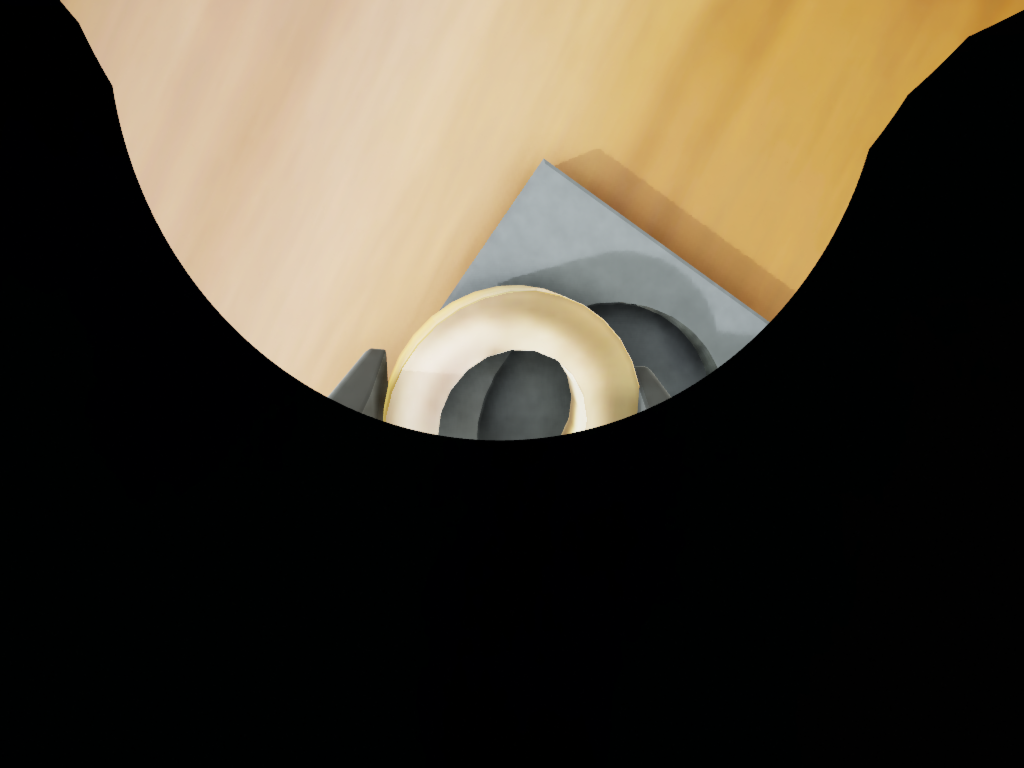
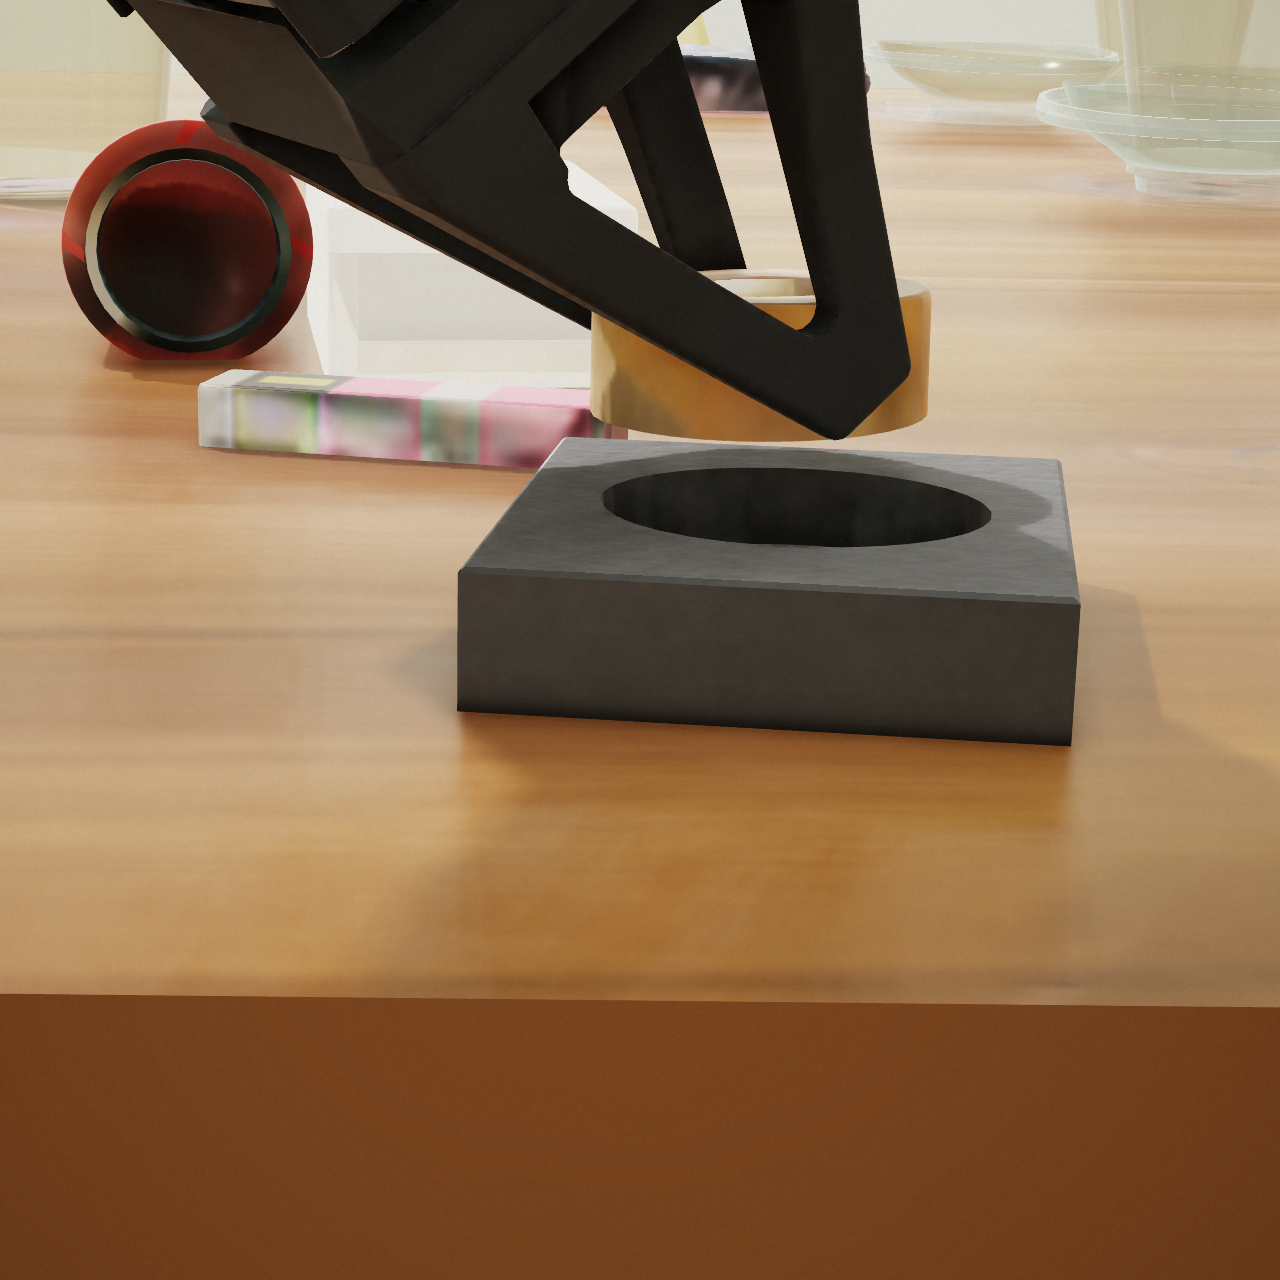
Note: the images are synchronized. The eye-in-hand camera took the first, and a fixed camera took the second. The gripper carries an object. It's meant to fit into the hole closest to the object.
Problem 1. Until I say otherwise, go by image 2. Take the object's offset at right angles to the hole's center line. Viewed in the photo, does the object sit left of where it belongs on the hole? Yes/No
Yes

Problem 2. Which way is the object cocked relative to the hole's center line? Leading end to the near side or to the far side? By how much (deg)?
Far side, 0.6 degrees

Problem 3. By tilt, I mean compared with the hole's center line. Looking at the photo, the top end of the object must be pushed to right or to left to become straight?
right

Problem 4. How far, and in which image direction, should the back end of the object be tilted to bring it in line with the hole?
1.7° to the right

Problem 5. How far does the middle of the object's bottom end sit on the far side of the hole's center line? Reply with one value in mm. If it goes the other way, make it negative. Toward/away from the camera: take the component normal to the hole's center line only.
20.0

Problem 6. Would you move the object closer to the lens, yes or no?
Yes
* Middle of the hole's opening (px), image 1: (601, 428)
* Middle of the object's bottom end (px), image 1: (501, 407)
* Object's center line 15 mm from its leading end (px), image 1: (502, 422)
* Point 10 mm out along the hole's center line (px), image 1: (609, 438)
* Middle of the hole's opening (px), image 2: (794, 504)
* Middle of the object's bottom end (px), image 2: (758, 411)
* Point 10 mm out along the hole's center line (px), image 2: (797, 430)
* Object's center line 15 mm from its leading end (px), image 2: (758, 303)
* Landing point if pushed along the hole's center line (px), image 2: (755, 472)
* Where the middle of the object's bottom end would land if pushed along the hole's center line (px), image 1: (500, 400)

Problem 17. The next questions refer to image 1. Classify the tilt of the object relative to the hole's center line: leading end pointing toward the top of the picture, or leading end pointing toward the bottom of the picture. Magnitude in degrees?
Up, 1.8 degrees

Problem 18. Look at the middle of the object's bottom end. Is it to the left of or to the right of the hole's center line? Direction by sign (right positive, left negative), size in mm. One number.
-20.0

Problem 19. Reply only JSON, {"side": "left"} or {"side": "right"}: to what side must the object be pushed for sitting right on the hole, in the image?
{"side": "right"}
